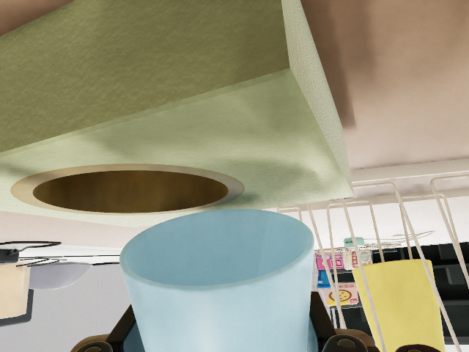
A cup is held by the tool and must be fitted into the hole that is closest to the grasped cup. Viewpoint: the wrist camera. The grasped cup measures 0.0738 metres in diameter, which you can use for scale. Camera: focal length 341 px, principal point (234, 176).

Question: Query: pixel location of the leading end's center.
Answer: (217, 237)
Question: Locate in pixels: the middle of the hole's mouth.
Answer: (137, 196)
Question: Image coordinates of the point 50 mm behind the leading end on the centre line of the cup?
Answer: (229, 349)
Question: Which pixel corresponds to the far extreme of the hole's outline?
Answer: (145, 212)
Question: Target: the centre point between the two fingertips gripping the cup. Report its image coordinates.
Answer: (228, 308)
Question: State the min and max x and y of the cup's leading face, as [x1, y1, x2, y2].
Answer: [118, 208, 314, 288]
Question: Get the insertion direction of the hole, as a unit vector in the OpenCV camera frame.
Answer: [-0.07, -0.96, 0.27]
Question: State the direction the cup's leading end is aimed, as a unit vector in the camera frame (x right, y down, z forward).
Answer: [-0.09, -0.97, -0.21]
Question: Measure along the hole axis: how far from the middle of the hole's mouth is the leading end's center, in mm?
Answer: 19.2 mm
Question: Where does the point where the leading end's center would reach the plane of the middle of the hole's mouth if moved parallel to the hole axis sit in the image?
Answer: (214, 189)
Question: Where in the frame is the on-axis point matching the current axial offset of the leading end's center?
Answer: (137, 244)
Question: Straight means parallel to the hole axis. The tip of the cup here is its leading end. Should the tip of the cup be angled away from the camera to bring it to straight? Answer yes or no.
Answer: yes
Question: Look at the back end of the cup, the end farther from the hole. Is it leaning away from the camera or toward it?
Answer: Away
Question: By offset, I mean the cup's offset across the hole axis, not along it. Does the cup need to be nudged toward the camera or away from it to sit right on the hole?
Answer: Away from it
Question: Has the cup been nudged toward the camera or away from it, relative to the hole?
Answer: Toward it
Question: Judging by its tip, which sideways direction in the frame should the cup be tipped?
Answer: Right
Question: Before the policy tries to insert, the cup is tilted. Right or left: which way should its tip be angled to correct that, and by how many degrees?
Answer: Right, 6 degrees
